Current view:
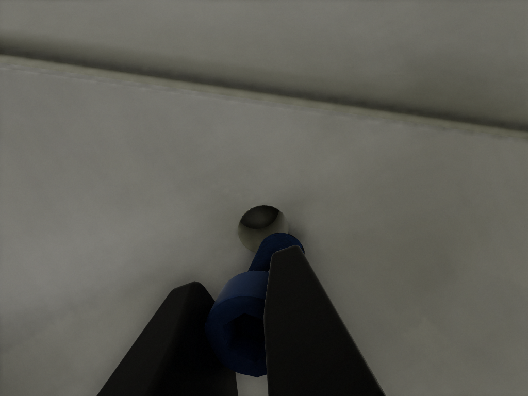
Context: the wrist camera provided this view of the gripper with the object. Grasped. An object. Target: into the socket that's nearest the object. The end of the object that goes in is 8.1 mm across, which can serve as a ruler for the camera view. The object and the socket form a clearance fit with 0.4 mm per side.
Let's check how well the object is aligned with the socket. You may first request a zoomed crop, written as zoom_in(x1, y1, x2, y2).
zoom_in(210, 140, 380, 310)
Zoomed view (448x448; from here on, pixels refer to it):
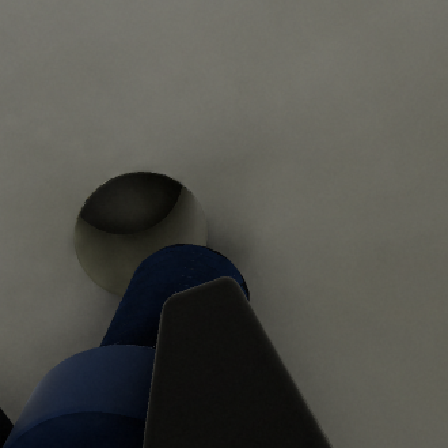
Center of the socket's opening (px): [141, 236]
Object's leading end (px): [189, 296]
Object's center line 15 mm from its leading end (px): [149, 401]
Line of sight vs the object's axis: 25.9°
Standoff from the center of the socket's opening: 3.3 mm
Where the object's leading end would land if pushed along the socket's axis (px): [184, 279]
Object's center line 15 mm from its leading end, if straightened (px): [221, 388]

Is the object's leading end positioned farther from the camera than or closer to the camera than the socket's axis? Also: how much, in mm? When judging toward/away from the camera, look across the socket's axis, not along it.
Farther, 4.0 mm

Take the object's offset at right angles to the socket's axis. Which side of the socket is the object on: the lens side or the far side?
the far side

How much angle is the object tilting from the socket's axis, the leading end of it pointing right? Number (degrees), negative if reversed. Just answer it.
16.3
